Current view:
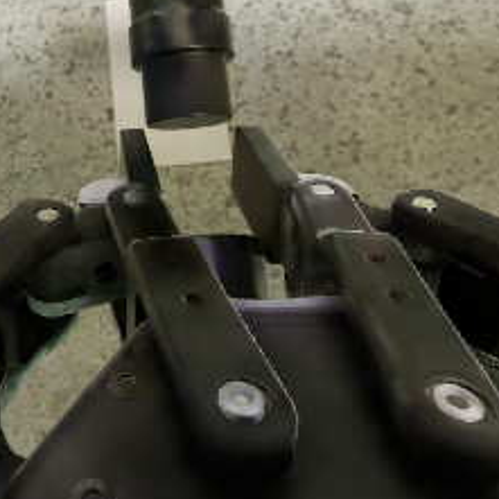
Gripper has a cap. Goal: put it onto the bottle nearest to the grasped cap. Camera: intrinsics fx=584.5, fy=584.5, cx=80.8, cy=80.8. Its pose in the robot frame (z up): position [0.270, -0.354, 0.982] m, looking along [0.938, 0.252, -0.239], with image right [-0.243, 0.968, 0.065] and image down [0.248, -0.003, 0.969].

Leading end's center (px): [202, 241]
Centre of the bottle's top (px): [189, 123]
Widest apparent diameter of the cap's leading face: 117 px
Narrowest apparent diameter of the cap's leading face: 16 px
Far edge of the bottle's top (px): [189, 129]
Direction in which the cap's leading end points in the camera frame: [-0.02, -0.92, 0.39]
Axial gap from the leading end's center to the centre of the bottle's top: 32.3 mm
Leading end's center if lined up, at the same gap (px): [202, 240]
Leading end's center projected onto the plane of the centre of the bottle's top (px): [189, 119]

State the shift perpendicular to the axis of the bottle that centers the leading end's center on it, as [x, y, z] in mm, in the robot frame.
[6.7, 3.1, 0.0]

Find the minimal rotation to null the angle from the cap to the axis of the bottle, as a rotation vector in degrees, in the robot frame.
[-5, 8, 0]

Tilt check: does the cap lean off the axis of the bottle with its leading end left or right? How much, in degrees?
Right, 1°

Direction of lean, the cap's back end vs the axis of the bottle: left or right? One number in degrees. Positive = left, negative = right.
1

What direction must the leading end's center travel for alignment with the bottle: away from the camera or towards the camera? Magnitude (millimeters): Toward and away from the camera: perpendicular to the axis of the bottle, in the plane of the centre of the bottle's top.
Hard to tell from this view: probably between 8.0 mm towards and 10.0 mm away. A closer look or another angle would help.

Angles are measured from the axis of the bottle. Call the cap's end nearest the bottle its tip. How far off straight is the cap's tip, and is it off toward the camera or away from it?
10°, away from the camera

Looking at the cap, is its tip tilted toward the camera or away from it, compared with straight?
away

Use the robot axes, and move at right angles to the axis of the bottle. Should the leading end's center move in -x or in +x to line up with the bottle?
+x

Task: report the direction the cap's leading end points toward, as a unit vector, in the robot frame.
[0.15, 0.08, -0.99]
